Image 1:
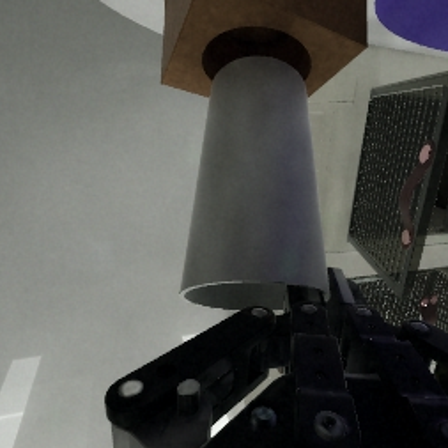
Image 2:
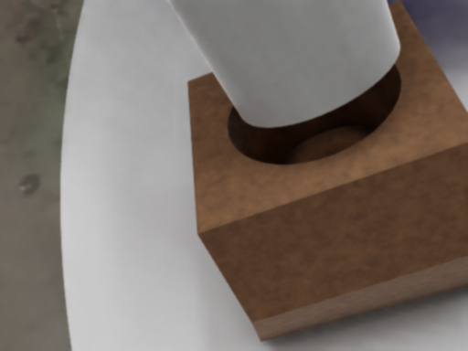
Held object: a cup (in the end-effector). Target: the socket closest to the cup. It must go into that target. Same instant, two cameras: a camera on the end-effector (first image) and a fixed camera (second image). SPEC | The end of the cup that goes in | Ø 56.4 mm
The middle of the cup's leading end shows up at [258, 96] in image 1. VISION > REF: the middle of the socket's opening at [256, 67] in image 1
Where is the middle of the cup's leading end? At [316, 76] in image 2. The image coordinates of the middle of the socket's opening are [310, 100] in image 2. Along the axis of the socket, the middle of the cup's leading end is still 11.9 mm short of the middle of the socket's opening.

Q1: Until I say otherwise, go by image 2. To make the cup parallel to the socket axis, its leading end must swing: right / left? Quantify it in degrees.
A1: left, 4 deg
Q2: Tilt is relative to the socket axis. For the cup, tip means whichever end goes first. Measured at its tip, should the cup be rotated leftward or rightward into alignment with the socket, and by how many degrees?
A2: Leftward, 4°
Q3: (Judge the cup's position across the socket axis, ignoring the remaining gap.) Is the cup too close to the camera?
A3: Yes.
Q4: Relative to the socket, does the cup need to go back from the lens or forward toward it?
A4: Back from the lens, 6.0 mm.
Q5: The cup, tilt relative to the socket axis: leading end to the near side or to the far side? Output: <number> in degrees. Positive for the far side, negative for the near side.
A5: -11
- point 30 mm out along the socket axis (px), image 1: [255, 121]
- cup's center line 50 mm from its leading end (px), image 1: [257, 176]
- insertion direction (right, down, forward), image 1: [0.02, -0.99, 0.11]
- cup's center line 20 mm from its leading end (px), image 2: [289, 18]
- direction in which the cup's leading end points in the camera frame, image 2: [0.44, 0.77, 0.45]
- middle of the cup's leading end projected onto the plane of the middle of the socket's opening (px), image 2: [327, 106]
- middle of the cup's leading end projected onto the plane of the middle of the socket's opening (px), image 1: [259, 76]
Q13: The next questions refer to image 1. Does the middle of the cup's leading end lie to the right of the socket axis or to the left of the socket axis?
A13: right
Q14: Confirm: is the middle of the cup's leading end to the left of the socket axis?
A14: no
